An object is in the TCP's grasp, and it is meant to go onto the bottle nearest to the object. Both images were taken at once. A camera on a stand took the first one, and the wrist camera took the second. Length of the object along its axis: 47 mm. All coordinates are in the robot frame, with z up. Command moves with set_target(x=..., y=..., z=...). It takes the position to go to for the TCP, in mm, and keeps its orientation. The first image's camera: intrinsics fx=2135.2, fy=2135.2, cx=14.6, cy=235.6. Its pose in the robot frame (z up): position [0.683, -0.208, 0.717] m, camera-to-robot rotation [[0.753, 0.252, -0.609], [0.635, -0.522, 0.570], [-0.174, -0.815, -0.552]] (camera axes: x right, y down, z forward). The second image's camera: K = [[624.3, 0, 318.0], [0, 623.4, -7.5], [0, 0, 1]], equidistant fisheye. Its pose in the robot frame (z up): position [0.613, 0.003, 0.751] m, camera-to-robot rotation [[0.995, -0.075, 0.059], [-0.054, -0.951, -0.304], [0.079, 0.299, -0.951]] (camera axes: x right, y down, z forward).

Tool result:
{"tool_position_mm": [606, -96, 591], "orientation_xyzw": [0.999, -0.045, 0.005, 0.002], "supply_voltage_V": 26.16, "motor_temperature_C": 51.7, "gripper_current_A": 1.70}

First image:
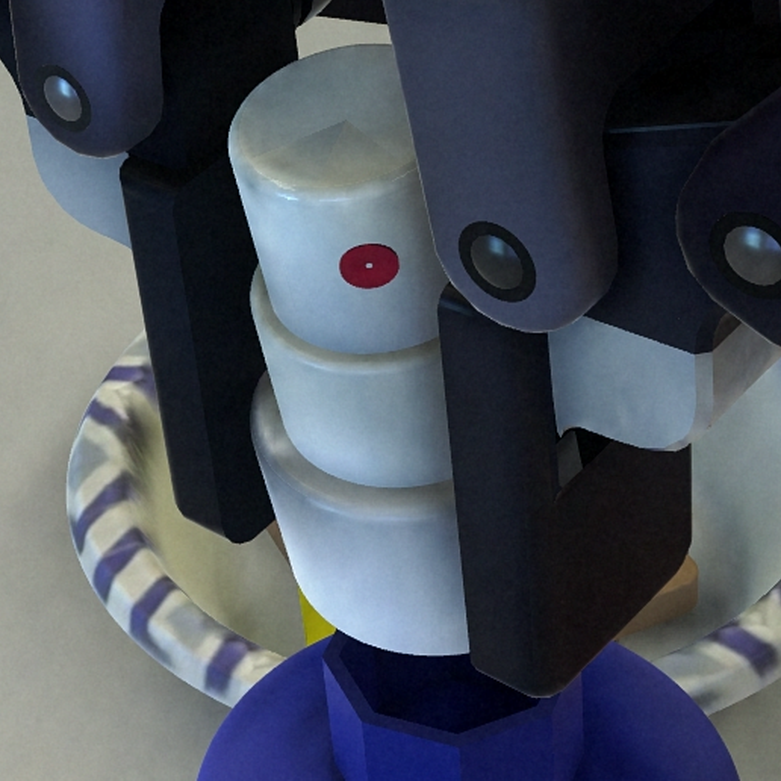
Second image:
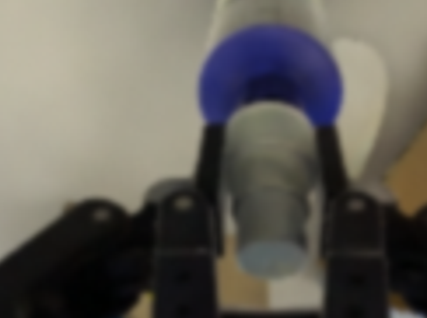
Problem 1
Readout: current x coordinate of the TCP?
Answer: 606 mm

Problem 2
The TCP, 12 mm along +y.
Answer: set_target(x=606, y=-84, z=591)
